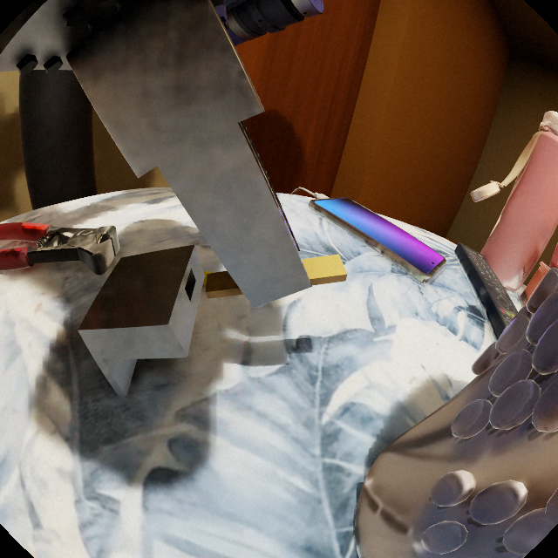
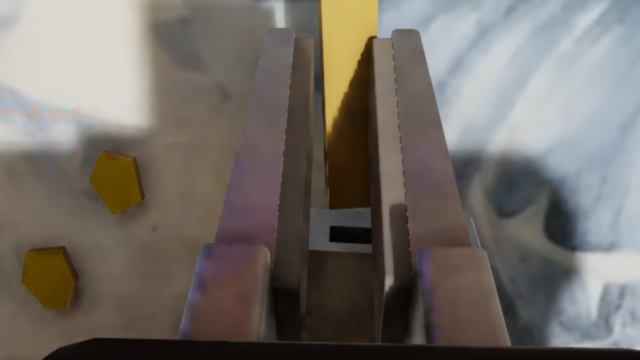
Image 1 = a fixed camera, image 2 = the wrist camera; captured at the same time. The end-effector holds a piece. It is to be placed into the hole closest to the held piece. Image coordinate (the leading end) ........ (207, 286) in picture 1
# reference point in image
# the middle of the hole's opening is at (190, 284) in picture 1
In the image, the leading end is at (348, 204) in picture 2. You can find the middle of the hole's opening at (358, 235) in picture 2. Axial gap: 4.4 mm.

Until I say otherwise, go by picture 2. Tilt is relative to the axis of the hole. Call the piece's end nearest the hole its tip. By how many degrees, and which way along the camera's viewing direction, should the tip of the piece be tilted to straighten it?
1.6° away from the camera
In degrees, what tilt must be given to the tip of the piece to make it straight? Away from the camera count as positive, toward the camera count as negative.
+1.6°
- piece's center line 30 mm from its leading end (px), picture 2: (348, 42)
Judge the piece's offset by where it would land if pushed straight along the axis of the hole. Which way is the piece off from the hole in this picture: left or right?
left
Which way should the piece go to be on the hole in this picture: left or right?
right
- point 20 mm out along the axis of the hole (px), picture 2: (367, 135)
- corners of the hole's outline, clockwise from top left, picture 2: (329, 225), (386, 228), (388, 245), (329, 242)
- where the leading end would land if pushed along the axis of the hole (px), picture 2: (347, 225)
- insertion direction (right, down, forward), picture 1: [-0.99, 0.12, 0.00]
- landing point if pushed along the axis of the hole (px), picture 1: (194, 287)
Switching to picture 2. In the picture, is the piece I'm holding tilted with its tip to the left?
No
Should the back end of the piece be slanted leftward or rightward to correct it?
It should be slanted rightward.
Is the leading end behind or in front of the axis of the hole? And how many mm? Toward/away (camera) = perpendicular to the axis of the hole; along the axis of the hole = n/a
behind, 3.1 mm
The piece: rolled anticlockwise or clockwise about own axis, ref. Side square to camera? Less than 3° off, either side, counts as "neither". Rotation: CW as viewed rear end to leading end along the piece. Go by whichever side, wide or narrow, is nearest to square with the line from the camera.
anticlockwise
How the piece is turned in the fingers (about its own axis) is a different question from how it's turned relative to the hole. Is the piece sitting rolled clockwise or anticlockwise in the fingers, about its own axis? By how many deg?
anticlockwise, 11.3°
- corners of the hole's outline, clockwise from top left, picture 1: (191, 267), (196, 280), (190, 301), (184, 288)
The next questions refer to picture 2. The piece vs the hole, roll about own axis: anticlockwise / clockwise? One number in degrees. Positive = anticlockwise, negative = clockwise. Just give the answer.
11.5
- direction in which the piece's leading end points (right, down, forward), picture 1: [-0.99, 0.14, -0.07]
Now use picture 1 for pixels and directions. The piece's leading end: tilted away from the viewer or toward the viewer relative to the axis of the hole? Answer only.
toward
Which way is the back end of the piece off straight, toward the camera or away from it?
Away from the camera, by 4.1°.
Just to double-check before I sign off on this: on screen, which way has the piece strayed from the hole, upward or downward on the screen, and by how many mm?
Downward, 1.2 mm
